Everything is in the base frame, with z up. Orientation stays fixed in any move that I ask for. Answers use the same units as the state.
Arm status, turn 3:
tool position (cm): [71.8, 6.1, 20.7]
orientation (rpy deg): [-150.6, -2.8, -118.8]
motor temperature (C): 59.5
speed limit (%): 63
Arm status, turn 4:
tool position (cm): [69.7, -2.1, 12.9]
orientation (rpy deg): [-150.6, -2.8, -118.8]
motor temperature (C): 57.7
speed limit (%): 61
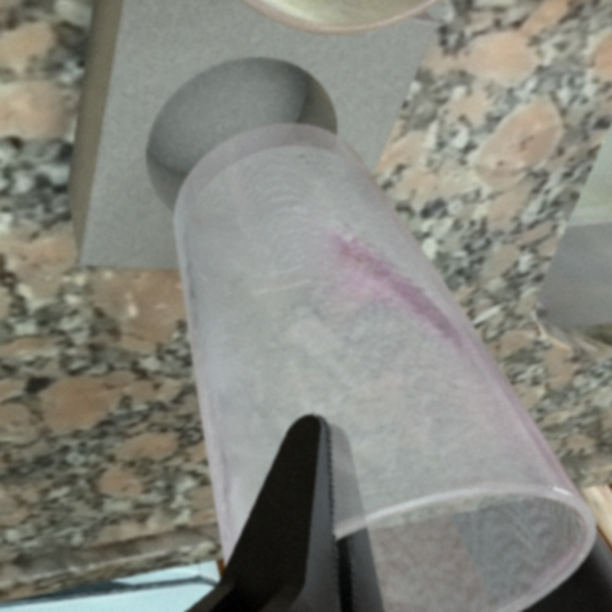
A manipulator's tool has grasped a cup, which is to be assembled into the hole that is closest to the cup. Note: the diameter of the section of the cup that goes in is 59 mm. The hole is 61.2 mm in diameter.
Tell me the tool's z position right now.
12.9 cm

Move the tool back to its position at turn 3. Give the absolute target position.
[71.8, 6.1, 20.7]
